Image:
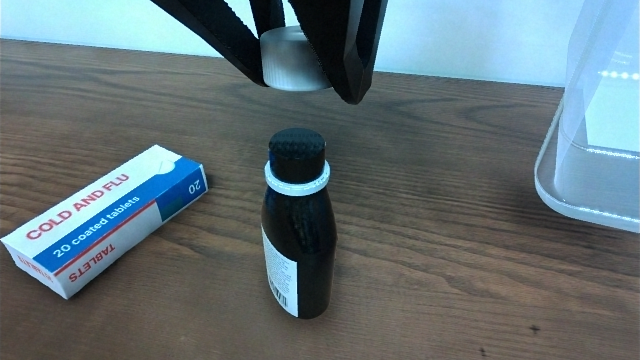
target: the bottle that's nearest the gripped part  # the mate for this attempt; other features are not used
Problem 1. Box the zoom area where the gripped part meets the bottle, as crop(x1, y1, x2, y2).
crop(190, 0, 400, 210)
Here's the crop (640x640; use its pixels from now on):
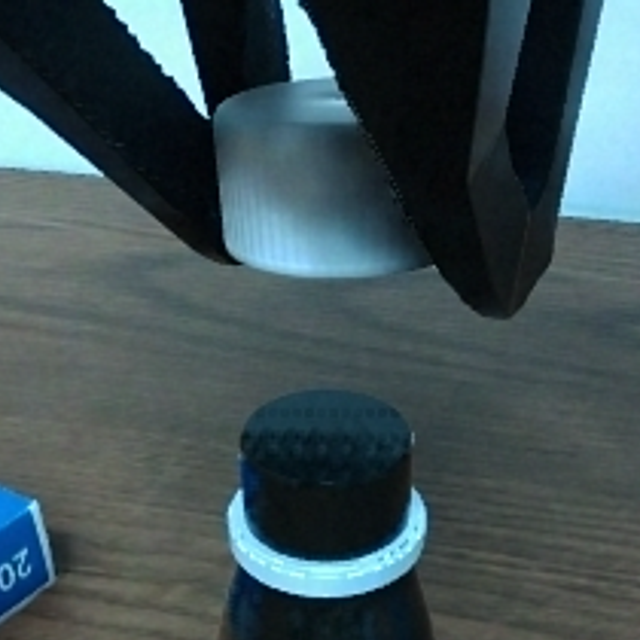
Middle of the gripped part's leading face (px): x=352, y=236
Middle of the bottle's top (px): x=326, y=433
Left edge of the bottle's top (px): x=237, y=432
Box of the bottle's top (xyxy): [238, 387, 415, 485]
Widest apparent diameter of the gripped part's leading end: 253 px
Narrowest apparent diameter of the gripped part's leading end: 78 px
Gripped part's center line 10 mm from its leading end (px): x=347, y=149
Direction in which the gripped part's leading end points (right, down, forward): [0.03, 0.83, 0.55]
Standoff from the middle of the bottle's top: 31.4 mm
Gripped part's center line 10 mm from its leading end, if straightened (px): x=352, y=152
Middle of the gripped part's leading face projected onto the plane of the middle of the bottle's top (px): x=351, y=452

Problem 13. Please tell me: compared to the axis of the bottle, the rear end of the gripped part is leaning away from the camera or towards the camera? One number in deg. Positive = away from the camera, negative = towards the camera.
6

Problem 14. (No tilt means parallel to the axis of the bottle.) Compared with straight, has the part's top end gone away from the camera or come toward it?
Away

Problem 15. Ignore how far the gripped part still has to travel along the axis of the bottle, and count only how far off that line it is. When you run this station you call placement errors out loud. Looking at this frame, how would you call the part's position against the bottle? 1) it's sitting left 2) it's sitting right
2

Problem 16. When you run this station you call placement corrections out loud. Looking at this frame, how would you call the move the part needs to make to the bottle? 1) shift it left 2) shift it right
1

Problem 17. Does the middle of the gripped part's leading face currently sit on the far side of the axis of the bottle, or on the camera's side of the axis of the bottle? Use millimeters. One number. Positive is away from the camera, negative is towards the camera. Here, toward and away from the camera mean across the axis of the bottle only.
-4.9

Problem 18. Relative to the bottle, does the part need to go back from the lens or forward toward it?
Back from the lens, 4.9 mm.

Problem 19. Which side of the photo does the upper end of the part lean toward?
The left.

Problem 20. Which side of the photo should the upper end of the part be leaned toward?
The right.
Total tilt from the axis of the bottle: 7°
